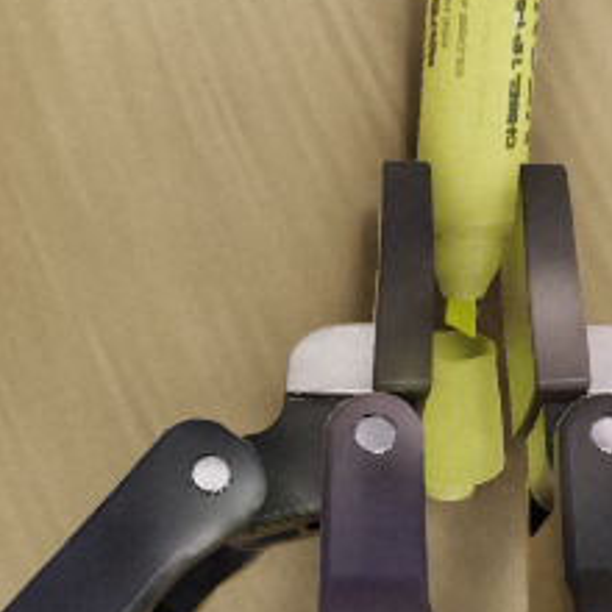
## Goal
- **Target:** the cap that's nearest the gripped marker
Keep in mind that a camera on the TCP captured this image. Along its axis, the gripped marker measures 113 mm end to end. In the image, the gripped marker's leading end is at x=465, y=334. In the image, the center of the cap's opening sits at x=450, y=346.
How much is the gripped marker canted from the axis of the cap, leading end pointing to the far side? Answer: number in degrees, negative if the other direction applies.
+6

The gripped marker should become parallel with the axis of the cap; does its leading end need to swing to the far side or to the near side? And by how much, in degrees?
near side, 6°

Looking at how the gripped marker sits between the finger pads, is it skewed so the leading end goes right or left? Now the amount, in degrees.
0°

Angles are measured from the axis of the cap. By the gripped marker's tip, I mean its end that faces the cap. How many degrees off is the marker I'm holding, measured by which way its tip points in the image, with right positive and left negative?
-3°

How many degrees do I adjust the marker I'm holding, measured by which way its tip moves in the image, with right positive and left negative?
3°

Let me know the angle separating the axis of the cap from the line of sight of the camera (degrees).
69°

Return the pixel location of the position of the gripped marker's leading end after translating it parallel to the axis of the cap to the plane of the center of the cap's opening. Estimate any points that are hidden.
x=465, y=346

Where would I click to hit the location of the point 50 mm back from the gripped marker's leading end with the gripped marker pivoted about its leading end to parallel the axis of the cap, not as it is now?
x=469, y=29

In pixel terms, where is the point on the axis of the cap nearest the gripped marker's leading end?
x=450, y=333

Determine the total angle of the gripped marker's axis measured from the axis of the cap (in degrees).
7°
